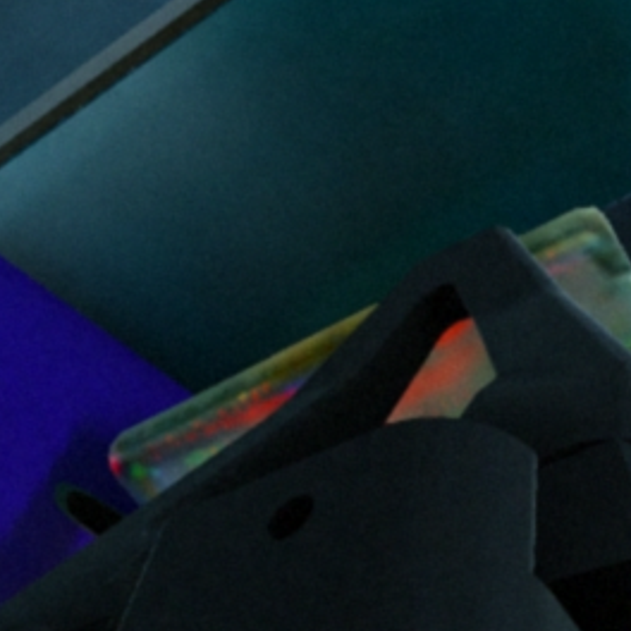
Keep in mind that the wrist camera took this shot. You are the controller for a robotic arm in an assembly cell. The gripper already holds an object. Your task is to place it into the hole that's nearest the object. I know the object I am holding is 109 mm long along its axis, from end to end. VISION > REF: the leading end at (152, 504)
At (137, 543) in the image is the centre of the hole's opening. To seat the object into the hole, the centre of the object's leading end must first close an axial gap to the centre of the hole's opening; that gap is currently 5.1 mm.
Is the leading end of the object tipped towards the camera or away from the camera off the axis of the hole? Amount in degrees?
3° away
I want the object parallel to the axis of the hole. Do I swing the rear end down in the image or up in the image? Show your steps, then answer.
Leading end at (152, 504)
50 mm back along its center line: (458, 353)
If it were straight, that would be at (399, 263)
The difference has a component of 104.5 px down in the image
At about 7.11 px/mm, that's 104.5 / 7.11 = 14.7 mm
Its rear end leans asin(14.7 / 50) = 17° that way, so its leading end points up in the image
=> Up
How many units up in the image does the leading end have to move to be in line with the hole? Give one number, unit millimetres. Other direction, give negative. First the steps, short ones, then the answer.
Leading end at (152, 504), hole at (137, 543)
Gap along the axis ≈ 5.1 mm
Pushed straight in, it lands at (127, 527)
Its miss has a component of 18.1 px up in the image
Scale that way ≈ 6.96 px/mm
Offset = 18.1 / 6.96 = 2.6 mm
=> -2.6
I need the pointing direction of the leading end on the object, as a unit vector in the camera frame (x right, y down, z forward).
[-0.89, 0.46, 0.10]
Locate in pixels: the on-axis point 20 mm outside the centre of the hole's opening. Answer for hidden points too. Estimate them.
(236, 447)
